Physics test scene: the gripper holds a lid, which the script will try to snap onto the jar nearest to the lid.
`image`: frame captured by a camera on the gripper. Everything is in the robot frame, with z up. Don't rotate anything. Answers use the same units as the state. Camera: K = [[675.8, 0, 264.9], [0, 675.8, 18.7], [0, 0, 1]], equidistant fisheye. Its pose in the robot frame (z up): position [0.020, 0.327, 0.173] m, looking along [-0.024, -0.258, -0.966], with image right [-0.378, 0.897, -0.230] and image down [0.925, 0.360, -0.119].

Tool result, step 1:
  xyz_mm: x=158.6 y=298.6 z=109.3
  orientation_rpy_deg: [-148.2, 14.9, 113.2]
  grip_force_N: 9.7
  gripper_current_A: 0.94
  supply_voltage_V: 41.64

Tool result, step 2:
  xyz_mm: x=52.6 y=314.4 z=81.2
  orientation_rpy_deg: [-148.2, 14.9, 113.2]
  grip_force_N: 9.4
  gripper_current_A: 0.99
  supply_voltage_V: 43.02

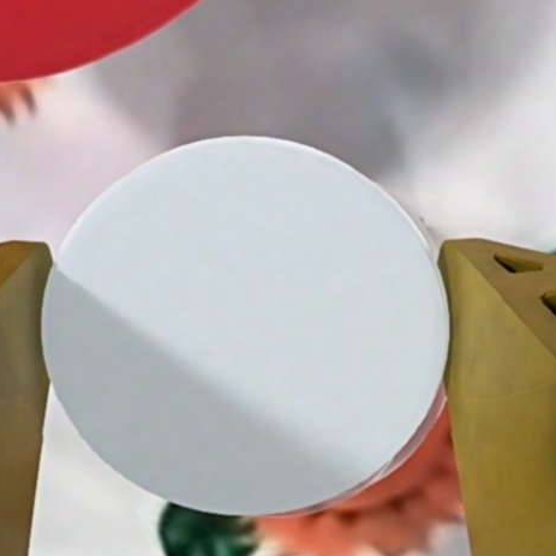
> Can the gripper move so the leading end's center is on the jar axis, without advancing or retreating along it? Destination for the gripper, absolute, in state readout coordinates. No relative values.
x=67.8 y=319.8 z=81.2
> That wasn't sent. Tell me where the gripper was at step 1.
x=158.6 y=298.6 z=109.3
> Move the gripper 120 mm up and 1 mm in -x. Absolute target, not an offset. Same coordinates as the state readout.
x=51.6 y=314.4 z=201.2
